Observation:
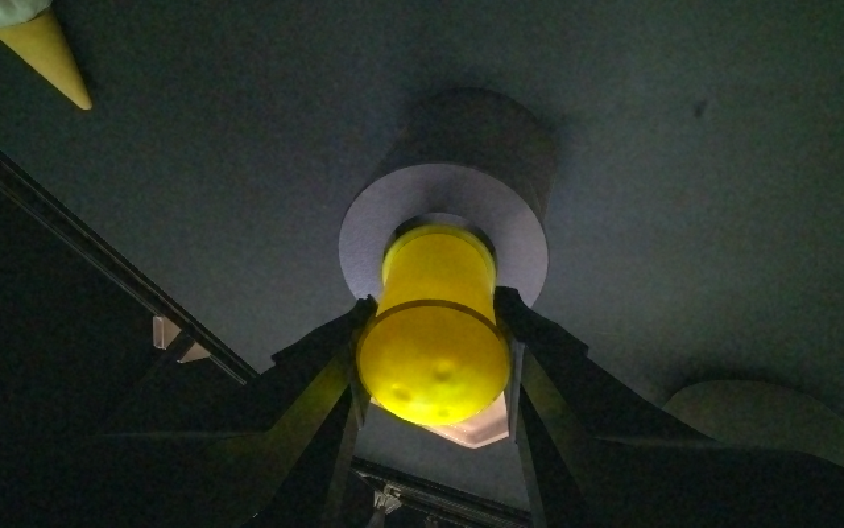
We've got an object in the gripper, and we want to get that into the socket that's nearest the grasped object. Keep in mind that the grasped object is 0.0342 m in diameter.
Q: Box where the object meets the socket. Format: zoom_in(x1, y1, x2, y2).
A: zoom_in(220, 148, 600, 528)
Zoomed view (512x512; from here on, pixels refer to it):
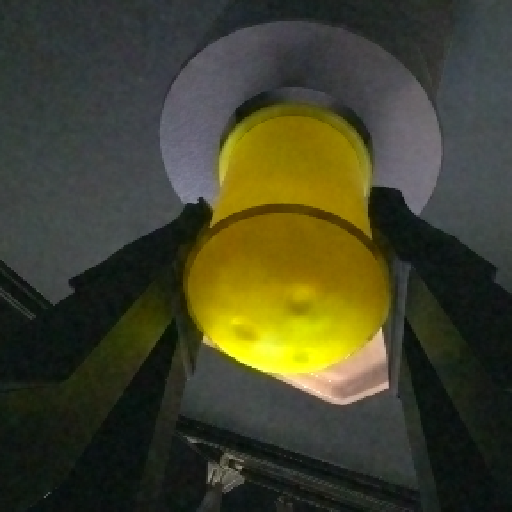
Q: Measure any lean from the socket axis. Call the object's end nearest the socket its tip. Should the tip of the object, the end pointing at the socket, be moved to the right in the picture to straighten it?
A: Yes
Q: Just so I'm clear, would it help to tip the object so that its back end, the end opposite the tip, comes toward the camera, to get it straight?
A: No
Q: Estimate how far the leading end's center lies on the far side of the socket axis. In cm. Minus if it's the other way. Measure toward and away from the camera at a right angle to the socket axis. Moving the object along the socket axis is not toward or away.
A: 0.02
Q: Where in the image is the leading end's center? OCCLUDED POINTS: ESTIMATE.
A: [294, 172]
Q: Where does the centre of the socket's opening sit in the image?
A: [295, 158]
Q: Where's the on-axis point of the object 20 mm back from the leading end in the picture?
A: [290, 221]
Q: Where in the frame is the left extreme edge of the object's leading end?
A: [219, 159]
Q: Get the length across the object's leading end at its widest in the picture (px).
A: 152
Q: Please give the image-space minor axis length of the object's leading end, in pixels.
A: 133
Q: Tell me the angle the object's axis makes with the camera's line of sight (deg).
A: 28.4
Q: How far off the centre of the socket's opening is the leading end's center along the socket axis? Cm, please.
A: 0.55 cm
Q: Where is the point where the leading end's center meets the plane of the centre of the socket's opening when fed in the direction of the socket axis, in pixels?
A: [296, 159]
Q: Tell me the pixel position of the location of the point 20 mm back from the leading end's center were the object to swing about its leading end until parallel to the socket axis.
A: [282, 229]
